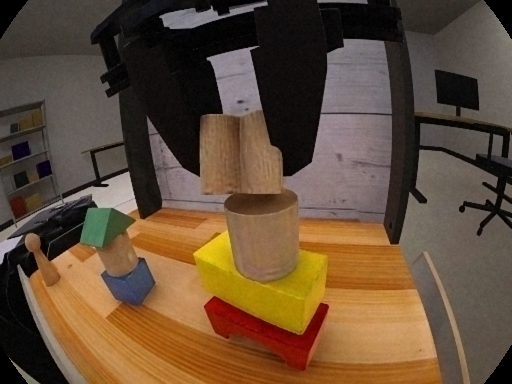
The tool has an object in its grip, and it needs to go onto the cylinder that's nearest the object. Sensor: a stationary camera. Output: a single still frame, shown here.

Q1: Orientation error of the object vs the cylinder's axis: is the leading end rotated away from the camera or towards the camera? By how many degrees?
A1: Towards, 16°
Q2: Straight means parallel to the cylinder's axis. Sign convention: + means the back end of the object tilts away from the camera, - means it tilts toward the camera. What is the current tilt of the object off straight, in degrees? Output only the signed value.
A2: +16
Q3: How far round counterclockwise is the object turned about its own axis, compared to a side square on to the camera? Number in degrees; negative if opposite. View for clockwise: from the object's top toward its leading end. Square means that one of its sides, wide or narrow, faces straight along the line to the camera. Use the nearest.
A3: -9
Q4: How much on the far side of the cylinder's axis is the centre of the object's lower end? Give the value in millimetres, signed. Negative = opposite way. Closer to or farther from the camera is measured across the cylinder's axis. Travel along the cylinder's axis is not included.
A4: -5.9
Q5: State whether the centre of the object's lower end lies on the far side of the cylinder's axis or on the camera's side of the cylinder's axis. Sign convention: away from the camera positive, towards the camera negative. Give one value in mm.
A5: -5.9
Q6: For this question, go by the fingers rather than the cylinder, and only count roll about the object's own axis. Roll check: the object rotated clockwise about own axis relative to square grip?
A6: No
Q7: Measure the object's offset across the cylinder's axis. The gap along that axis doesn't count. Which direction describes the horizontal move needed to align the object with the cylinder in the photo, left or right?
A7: Right
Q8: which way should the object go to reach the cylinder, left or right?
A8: right
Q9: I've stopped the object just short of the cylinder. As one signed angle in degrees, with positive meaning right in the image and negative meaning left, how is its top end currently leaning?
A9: 5°
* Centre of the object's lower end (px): [245, 191]
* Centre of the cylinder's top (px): [260, 198]
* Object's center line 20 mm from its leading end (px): [244, 134]
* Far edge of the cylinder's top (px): [258, 186]
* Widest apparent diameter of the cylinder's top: 75 px
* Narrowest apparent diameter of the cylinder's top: 28 px
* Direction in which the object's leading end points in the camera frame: [0.03, 1.00, 0.06]
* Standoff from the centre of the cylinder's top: 5.3 mm
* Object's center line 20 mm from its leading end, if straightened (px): [238, 133]
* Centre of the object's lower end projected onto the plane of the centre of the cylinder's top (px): [247, 206]
